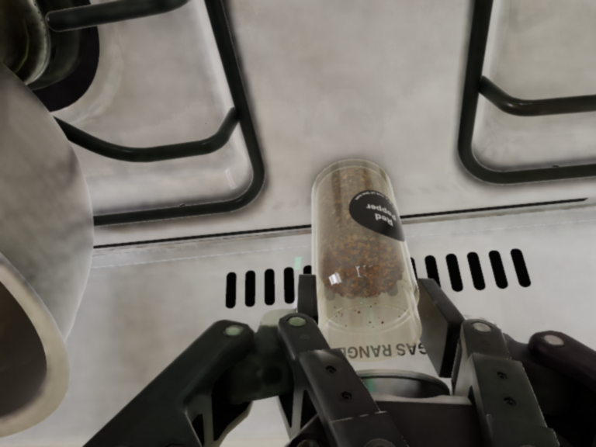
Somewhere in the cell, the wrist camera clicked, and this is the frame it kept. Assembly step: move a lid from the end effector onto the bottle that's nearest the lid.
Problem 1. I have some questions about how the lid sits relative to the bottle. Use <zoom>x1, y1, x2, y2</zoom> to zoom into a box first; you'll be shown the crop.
<zoom>300, 250, 490, 440</zoom>
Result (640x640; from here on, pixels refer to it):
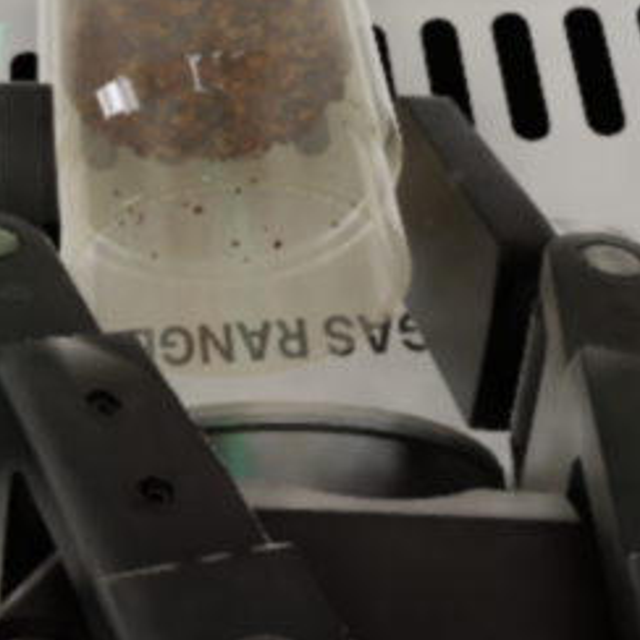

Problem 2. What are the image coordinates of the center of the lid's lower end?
(260, 485)

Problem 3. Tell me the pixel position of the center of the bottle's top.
(232, 286)

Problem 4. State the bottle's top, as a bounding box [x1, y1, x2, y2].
[58, 177, 411, 379]

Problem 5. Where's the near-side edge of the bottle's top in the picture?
(218, 177)

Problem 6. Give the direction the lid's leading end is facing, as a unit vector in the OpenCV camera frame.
[0.03, -0.76, 0.65]

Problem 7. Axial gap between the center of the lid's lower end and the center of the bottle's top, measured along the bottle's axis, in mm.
22.9 mm

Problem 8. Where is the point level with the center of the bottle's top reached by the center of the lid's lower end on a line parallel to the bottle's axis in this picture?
(234, 286)

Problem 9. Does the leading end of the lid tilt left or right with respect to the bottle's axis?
Right

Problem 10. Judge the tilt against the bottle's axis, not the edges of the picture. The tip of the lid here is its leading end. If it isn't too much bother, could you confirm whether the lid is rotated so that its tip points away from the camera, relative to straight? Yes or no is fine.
No

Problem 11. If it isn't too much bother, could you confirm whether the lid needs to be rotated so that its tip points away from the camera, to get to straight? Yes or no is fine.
Yes
